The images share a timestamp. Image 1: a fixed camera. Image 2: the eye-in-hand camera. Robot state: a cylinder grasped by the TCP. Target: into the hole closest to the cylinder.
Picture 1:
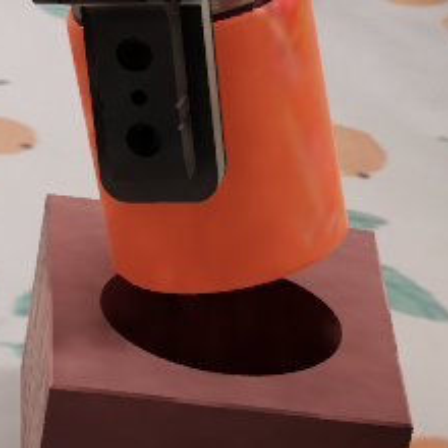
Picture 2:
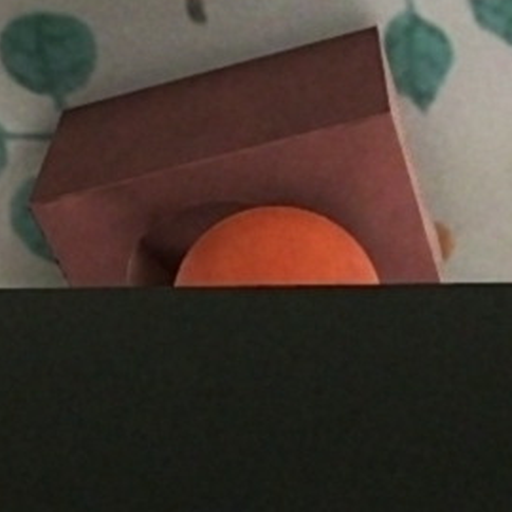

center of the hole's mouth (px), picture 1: (221, 315)
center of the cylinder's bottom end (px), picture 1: (231, 247)
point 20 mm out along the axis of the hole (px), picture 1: (238, 221)
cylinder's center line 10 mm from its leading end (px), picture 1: (222, 198)
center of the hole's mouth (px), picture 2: (230, 288)
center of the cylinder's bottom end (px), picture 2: (277, 308)
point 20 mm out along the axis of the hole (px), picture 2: (225, 352)
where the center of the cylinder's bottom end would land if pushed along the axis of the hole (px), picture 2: (278, 280)
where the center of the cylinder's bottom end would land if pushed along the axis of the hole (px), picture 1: (223, 289)
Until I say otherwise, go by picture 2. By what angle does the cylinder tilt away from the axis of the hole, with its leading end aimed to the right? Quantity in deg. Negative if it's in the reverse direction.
1
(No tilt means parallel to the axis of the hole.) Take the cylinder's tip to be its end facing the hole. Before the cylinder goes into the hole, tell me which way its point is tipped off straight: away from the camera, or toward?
Away
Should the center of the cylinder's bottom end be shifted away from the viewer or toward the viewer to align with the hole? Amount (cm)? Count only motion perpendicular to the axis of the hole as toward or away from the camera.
0.27 cm away
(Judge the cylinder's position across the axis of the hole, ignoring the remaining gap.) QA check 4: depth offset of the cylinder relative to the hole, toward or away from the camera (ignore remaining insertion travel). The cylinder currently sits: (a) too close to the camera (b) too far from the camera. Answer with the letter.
a
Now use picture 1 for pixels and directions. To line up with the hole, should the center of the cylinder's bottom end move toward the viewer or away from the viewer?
toward
